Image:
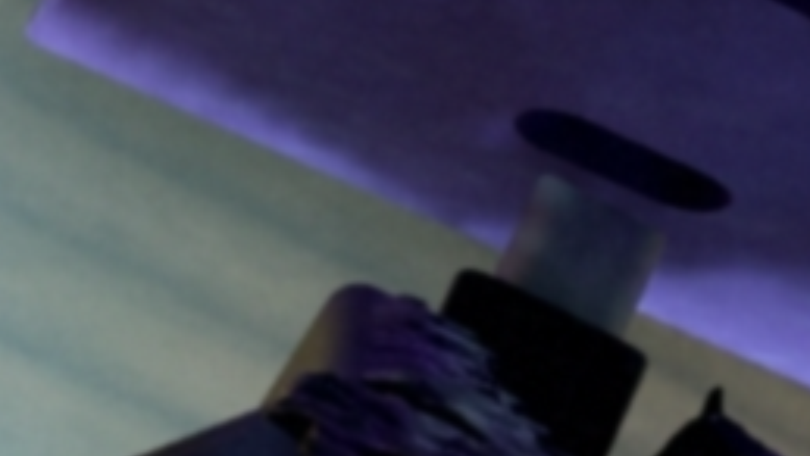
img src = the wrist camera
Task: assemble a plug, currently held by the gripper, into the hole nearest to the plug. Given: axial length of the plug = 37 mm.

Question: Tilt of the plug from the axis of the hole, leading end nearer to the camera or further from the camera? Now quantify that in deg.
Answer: 8 degrees nearer
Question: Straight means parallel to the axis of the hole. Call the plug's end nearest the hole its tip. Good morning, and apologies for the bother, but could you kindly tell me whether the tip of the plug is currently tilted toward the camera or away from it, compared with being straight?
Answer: Toward
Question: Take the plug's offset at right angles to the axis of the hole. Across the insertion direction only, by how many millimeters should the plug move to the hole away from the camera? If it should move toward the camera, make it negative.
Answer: -2.3 mm
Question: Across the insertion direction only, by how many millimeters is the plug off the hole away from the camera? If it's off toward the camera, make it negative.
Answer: +2.3 mm
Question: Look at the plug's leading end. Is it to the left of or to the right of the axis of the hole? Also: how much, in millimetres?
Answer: 0.2 mm left
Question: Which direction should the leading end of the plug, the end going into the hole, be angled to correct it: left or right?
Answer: left
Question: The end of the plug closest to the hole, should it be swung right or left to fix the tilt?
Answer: It should be swung left.
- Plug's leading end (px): (604, 206)
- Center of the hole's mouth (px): (622, 161)
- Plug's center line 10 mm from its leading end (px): (530, 367)
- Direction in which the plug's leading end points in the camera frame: [0.41, -0.88, 0.24]
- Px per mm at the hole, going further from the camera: 6.0
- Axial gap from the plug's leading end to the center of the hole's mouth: 2.0 mm
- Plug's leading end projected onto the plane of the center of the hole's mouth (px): (615, 174)
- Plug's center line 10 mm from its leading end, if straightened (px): (549, 370)
